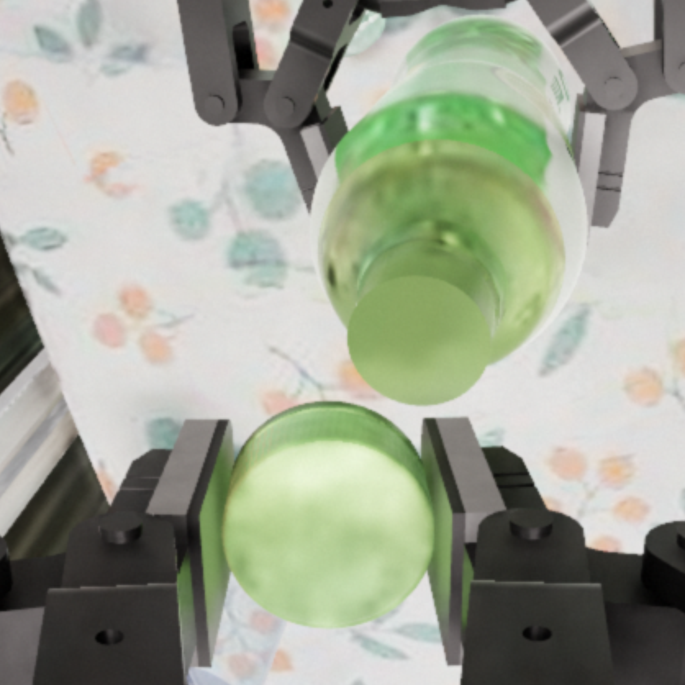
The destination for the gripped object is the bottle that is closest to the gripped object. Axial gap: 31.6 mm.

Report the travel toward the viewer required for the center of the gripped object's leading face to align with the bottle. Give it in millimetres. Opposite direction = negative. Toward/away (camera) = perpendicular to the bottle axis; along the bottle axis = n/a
13.6

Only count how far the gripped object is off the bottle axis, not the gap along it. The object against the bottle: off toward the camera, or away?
away

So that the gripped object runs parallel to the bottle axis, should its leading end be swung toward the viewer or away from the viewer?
Toward

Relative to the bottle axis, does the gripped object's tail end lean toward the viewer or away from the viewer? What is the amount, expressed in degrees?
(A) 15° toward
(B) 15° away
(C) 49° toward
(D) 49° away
A

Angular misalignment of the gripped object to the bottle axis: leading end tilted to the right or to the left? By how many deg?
Left, 8°

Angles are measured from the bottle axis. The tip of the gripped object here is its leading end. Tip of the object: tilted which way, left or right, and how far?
8° to the left
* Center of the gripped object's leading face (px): (328, 494)
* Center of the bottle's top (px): (418, 343)
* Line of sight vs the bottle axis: 27°
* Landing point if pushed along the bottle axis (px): (363, 396)
